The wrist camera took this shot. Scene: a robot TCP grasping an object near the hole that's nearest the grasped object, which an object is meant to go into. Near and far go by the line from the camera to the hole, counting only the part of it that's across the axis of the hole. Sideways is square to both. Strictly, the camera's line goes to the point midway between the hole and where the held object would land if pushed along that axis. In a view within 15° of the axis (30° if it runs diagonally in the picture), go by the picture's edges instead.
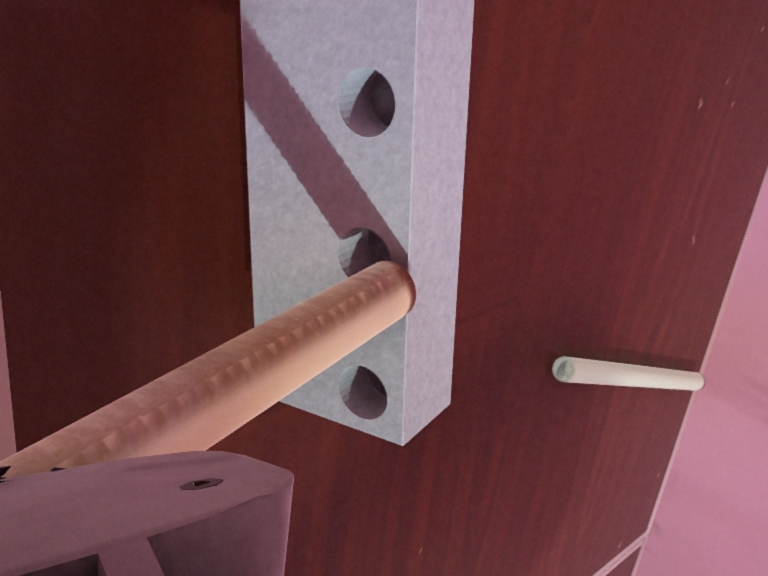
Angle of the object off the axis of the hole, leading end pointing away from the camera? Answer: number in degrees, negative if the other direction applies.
2
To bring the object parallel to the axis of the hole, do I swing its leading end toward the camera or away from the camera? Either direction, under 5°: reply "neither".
neither
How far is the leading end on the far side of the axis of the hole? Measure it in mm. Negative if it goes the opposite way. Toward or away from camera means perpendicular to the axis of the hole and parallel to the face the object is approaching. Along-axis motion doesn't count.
-6.4
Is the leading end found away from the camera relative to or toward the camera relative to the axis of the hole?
toward
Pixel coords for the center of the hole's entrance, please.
(364,258)
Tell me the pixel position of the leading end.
(389,289)
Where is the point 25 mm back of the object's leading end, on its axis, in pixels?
(336,321)
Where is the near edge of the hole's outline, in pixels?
(386,245)
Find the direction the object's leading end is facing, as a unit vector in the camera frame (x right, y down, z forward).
[0.50, -0.30, 0.81]
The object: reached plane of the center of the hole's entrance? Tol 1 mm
no
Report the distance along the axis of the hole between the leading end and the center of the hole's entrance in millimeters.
4.7 mm
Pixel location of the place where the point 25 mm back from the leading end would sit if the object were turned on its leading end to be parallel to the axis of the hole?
(333,321)
